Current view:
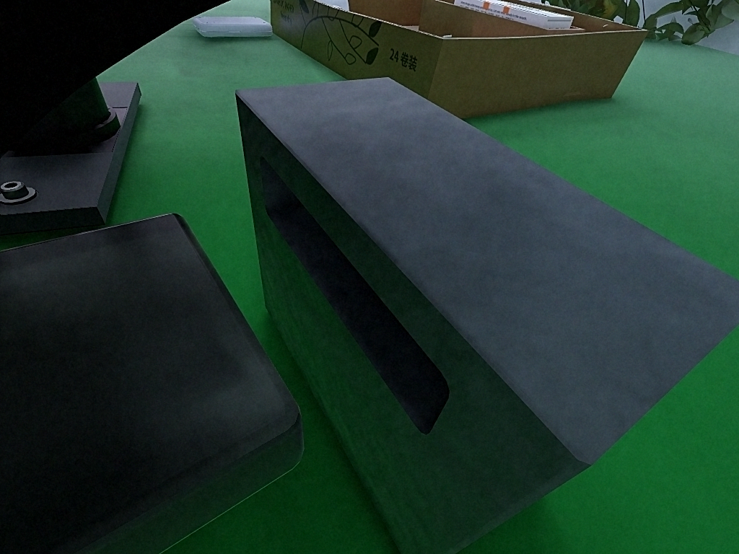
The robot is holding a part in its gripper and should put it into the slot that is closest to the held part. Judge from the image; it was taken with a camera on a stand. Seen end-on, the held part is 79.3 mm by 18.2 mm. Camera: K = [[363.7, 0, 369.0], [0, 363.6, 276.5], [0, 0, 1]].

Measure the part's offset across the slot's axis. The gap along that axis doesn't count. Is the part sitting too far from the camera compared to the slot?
Yes
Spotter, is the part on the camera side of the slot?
No
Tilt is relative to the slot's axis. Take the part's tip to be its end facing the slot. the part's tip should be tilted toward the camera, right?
yes
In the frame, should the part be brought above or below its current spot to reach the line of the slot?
Above
